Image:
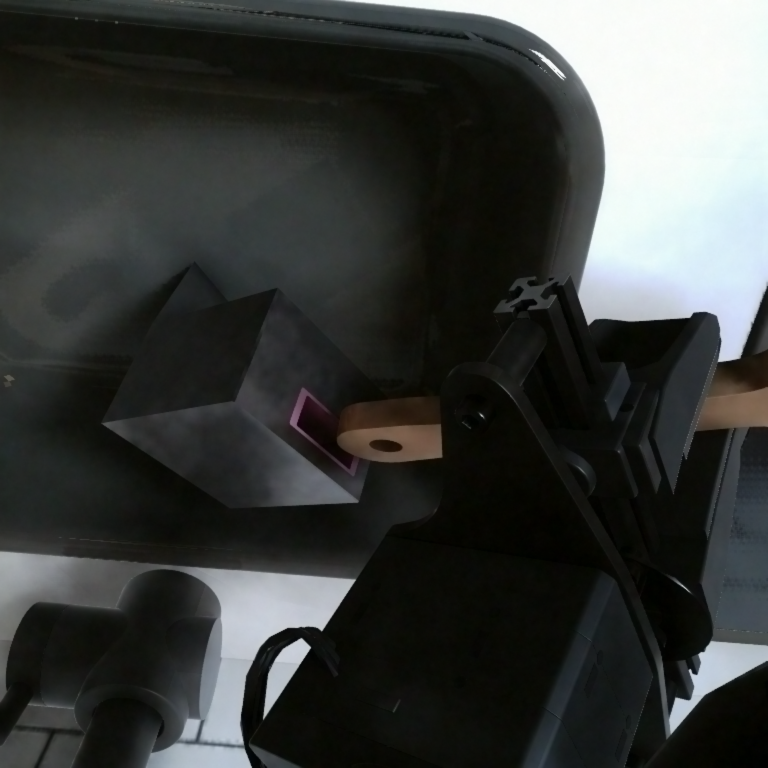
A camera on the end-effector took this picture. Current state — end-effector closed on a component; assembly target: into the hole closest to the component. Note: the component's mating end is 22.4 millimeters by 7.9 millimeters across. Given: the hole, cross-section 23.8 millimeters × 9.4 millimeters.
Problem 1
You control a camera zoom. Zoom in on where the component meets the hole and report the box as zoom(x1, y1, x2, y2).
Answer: zoom(230, 330, 450, 550)
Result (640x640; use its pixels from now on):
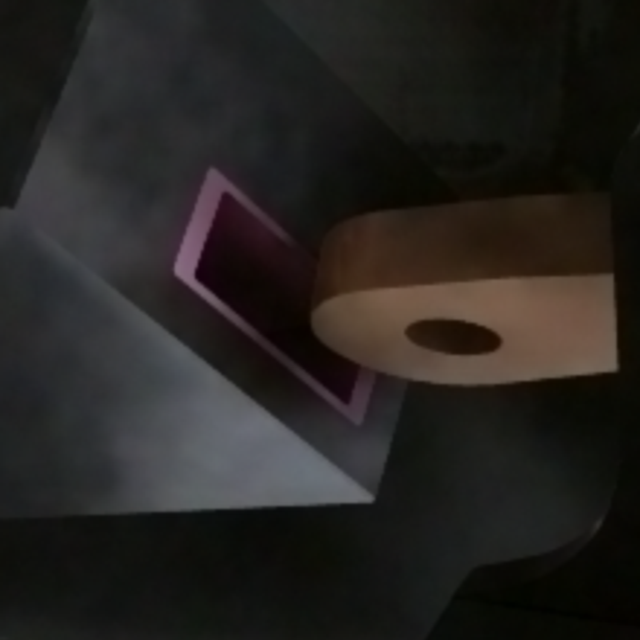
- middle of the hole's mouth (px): (287, 300)
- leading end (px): (336, 311)
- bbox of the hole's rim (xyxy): [192, 188, 373, 407]
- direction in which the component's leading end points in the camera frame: [-0.84, 0.13, 0.52]
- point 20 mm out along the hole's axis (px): (463, 279)
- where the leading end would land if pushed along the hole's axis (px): (322, 313)
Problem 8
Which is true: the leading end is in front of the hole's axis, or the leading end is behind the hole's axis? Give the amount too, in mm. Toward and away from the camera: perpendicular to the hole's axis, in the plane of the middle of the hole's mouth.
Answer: behind, 4.9 mm
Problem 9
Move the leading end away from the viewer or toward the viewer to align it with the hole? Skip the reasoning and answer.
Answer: toward
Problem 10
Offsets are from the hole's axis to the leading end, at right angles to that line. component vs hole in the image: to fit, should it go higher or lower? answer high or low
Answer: high
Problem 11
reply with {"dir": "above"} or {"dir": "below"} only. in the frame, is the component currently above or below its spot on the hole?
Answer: {"dir": "below"}
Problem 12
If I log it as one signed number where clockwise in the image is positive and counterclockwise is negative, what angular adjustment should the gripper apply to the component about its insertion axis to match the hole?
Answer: 8°
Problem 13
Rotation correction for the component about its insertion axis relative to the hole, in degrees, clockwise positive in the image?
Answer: +8
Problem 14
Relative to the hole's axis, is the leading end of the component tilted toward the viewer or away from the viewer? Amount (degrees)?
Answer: toward, 4°
